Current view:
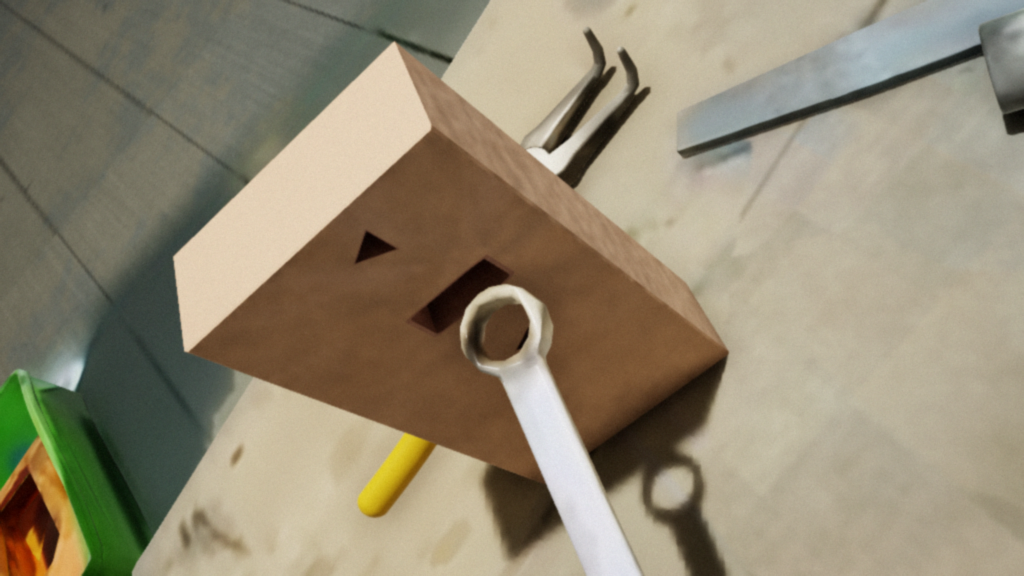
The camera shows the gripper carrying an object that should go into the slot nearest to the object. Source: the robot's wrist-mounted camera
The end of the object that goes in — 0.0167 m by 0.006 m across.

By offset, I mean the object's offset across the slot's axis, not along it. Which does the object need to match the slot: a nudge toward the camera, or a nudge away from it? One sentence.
It needs a nudge away from the camera.
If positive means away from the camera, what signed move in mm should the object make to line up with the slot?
+2.2 mm
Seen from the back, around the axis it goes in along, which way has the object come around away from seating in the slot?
Clockwise
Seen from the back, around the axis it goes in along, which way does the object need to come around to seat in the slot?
Counterclockwise
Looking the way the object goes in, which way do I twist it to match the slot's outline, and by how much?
Counterclockwise, 7°
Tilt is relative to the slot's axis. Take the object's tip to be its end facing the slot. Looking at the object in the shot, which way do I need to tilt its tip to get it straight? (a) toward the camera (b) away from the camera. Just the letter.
b
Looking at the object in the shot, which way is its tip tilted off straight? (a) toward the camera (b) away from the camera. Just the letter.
a
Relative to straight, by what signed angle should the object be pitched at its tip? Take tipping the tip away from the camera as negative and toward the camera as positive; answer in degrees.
-16°
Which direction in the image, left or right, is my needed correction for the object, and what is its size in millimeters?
Left, 5.4 mm
